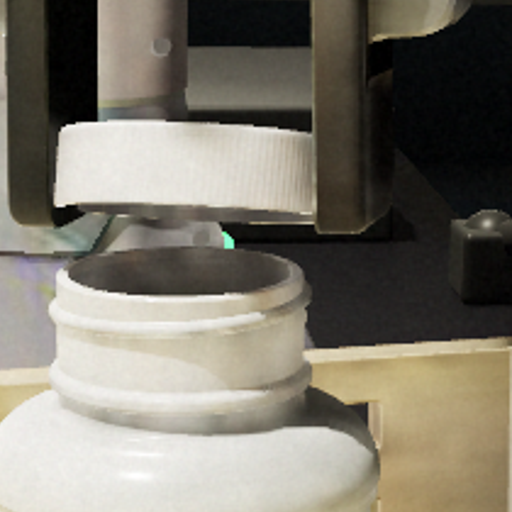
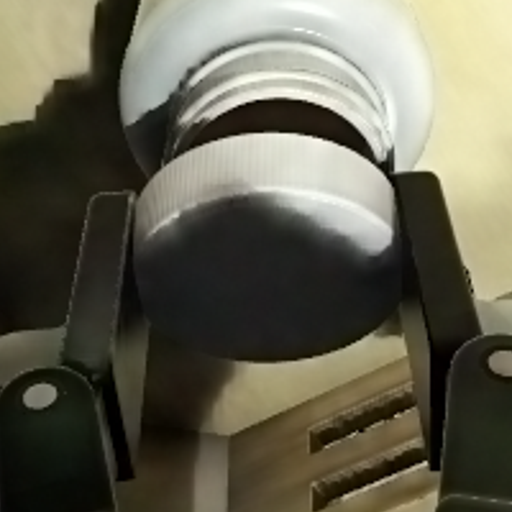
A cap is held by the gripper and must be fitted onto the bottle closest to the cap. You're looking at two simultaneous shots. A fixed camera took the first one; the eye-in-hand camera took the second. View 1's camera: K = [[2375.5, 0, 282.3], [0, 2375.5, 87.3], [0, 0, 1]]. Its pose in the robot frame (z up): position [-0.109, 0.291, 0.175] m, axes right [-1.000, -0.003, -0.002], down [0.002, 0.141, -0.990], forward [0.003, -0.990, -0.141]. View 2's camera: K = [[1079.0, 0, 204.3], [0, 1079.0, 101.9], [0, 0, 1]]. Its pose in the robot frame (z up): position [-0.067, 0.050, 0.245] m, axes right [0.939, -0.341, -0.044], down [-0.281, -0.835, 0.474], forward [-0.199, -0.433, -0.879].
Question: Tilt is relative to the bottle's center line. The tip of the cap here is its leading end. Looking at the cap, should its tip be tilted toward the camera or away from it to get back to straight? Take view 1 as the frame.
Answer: away
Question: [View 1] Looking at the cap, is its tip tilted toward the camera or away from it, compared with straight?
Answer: toward
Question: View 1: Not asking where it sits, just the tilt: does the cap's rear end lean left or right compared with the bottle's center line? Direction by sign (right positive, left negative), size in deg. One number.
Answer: 3
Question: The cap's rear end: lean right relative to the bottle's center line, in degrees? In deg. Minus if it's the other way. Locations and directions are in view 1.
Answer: 3
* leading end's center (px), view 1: (197, 213)
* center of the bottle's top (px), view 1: (180, 271)
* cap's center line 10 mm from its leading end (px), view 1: (201, 143)
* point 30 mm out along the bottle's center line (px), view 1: (178, 61)
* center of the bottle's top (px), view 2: (278, 187)
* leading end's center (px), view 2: (266, 227)
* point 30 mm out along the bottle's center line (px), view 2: (282, 309)
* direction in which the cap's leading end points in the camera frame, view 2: [0.00, -0.68, 0.73]
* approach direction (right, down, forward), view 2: [0.04, -0.47, 0.88]
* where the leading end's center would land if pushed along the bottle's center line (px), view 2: (266, 197)
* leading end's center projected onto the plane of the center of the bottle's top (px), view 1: (198, 269)
